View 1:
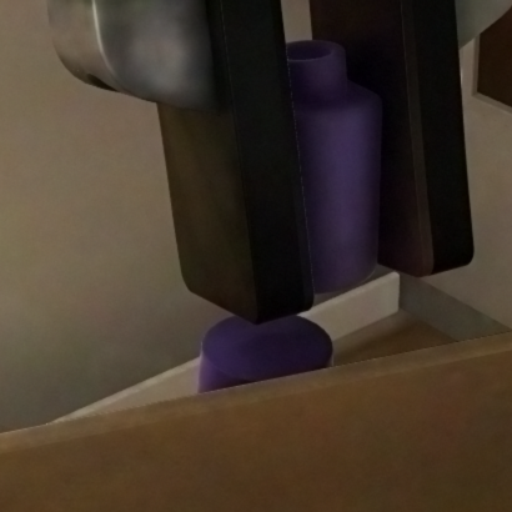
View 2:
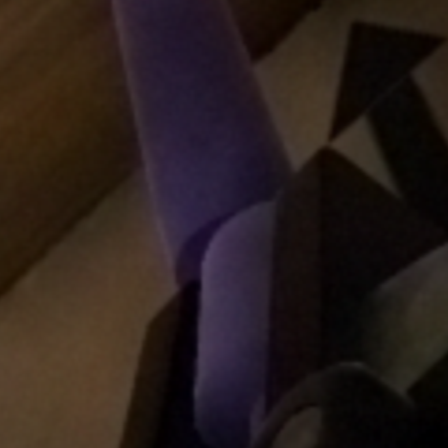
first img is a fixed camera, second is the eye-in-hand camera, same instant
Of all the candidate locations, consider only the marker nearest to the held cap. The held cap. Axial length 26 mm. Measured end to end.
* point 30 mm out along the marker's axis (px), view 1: [276, 110]
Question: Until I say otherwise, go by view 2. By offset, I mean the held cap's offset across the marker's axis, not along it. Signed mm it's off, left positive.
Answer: -3.7 mm
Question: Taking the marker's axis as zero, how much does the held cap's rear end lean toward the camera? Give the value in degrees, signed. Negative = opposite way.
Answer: 6
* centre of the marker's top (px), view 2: [246, 266]
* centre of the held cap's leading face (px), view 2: [283, 263]
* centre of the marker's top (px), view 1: [267, 344]
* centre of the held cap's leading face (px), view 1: [310, 269]
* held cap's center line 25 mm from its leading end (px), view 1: [302, 60]
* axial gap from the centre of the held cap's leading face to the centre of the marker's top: 7.4 mm
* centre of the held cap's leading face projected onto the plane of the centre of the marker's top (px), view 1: [307, 322]
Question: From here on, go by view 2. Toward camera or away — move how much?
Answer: 5.9 mm away from the camera.
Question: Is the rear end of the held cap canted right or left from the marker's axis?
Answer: left
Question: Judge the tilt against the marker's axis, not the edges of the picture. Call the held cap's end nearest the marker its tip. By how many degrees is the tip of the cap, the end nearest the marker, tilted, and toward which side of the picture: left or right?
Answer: 6° to the right
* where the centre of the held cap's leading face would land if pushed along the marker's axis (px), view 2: [269, 216]
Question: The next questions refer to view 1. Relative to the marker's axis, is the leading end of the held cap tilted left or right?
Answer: right
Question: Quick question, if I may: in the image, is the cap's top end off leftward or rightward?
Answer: It is off 5° leftward.
